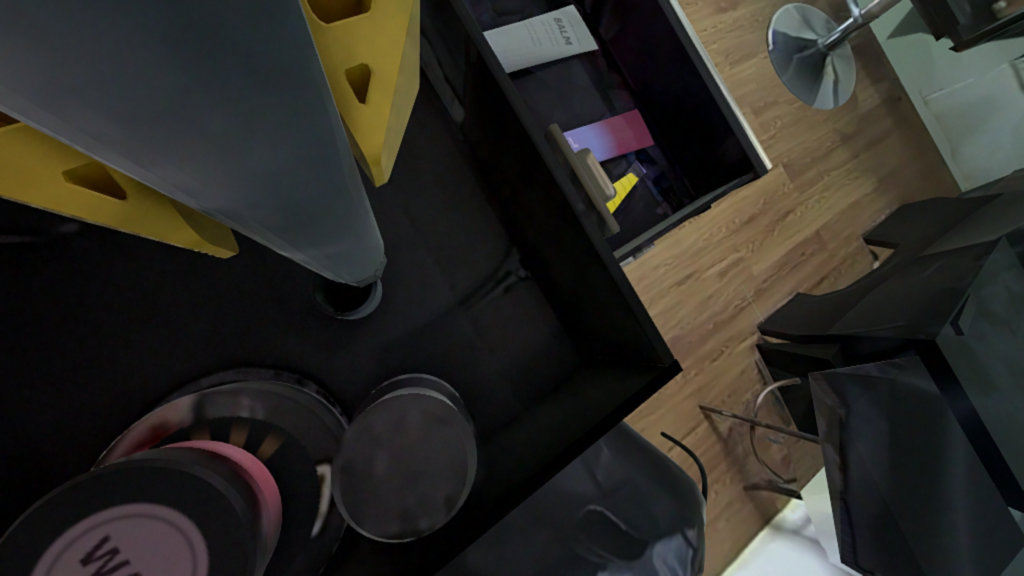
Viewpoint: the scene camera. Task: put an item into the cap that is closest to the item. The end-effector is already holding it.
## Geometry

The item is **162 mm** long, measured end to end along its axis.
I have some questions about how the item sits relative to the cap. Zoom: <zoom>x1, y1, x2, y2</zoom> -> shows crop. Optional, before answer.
<zoom>270, 190, 430, 350</zoom>
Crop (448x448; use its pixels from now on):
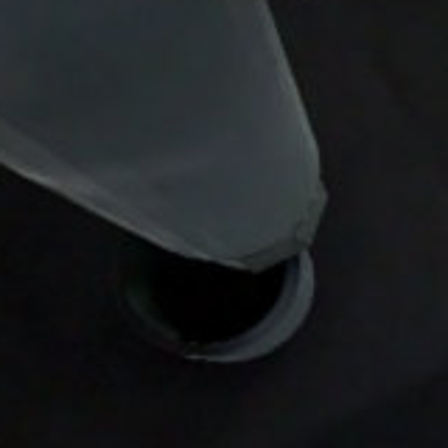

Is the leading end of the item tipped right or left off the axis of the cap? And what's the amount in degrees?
1° right

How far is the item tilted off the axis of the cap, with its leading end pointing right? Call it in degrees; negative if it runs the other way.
1

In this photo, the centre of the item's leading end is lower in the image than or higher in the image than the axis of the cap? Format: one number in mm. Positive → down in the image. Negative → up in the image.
-8.8

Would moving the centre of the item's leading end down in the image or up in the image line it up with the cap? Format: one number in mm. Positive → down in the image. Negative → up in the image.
8.8

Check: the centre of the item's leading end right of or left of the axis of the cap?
right
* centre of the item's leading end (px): [250, 200]
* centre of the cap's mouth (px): [205, 267]
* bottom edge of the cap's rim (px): [199, 343]
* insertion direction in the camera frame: [-0.24, 0.13, 0.96]
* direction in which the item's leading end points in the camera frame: [-0.23, 0.14, 0.96]

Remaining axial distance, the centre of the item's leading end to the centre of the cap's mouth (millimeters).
Can't tell exactly from nearly end-on: probably 0 to 14 mm. A look from the side would settle it.
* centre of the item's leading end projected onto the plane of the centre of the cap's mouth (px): [259, 210]
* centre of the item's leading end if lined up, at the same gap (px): [192, 260]
